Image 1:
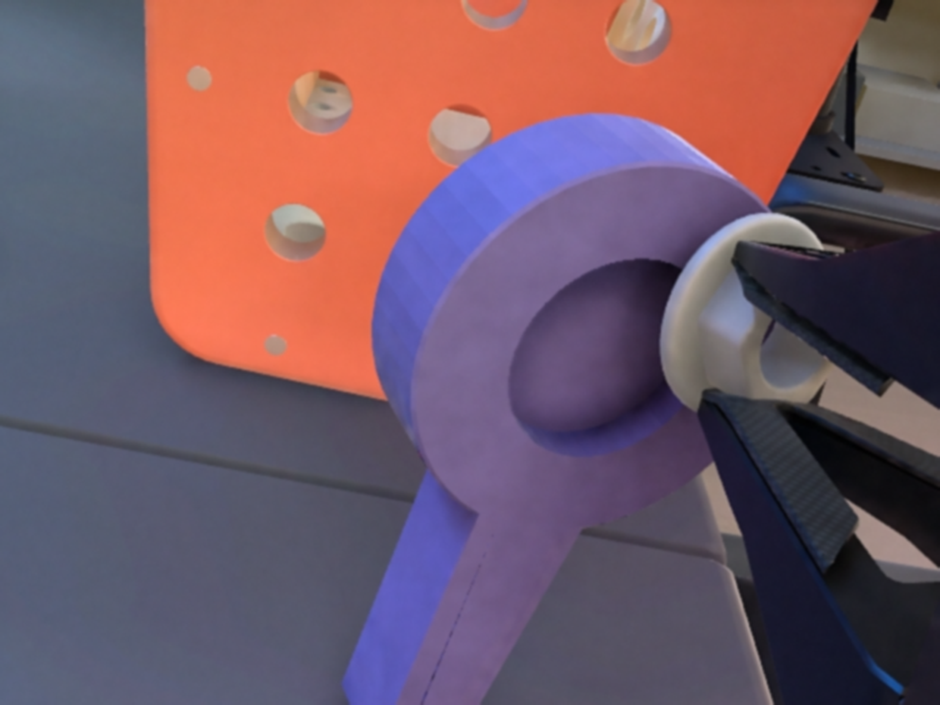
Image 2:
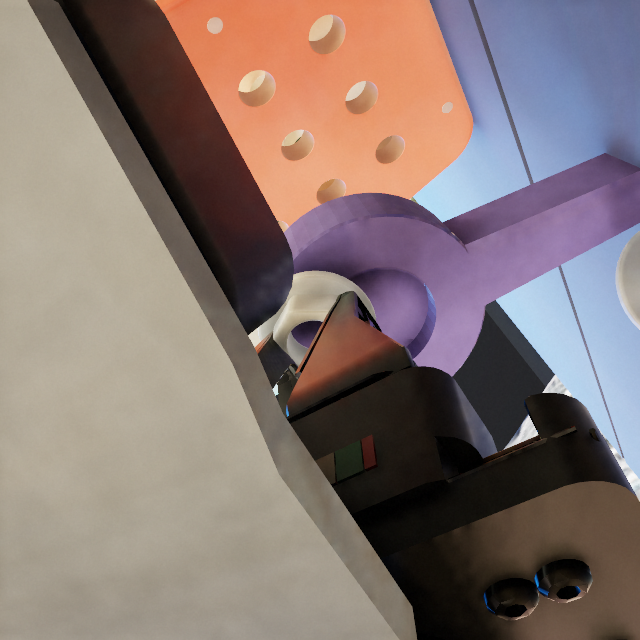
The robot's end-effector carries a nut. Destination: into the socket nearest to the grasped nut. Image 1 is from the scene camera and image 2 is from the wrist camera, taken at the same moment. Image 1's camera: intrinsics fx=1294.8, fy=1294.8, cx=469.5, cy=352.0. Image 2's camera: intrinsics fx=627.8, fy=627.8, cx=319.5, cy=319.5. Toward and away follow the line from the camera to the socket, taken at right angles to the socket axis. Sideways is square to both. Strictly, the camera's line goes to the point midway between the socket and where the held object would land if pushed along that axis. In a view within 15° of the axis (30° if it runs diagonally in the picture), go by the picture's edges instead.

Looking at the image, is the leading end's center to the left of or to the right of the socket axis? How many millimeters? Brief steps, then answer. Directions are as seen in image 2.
Leading end at (317, 324), socket at (377, 323)
Gap along the axis ≈ 6.8 mm
Pushed straight in, it lands at (313, 313)
Its miss has a component of 54.5 px left
Scale that way ≈ 3.41 px/mm
Offset = 54.5 / 3.41 = 16.0 mm
=> Left, 16.0 mm

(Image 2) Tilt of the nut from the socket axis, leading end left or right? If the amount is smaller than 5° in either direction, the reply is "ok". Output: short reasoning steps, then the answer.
Leading end at (317, 324)
10 mm back along its center line: (315, 341)
If it were straight, that would be at (323, 342)
The difference has a component of 7.1 px left
At about 3.75 px/mm, that's 7.1 / 3.75 = 1.9 mm
Its tail end leans asin(1.9 / 10) = 11° that way, so its leading end points right
=> Right

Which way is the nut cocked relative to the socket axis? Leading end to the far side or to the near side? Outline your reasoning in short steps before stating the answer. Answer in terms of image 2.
Leading end at (317, 324)
10 mm back along its center line: (315, 341)
If it were straight, that would be at (323, 342)
The difference has a component of 3.3 px to the near side
At about 3.2 px/mm, that's 3.3 / 3.2 = 1.0 mm
Its tail end leans asin(1.0 / 10) = 6° that way, so its leading end points to the far side
=> Far side

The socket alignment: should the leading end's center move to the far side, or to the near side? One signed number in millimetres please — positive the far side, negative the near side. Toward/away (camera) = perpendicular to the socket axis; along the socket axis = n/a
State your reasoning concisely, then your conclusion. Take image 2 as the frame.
Image 2: leading end at (317, 324), socket at (377, 323)
Image 1: leading end at (741, 314), socket at (613, 361)
Let g be the gap along the axis, d the offset away from image 2's camera, and s the offset to the right in image 2
s ≈ -16.0 mm
In image 2 it looks -7.5 mm out along the axis: 0.54 g + 0.84 d + 0.07 s = -7.5
In image 1 it looks 7.5 mm out along the axis: 0.68 g - 0.66 d + 0.32 s = 7.5
Solving: g = 6.9 mm, d = -12.0 mm
=> 12.0

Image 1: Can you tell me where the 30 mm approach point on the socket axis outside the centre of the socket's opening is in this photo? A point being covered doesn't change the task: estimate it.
(710, 469)

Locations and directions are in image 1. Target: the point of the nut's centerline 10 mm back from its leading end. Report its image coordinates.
(786, 336)

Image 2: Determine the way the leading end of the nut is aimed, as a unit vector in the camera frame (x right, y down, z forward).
[0.05, -0.45, 0.89]

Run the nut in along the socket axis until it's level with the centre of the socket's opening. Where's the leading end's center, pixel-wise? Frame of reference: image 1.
(718, 293)

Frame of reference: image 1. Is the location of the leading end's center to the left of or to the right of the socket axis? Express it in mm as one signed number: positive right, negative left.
19.3

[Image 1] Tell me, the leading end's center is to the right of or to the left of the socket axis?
Right
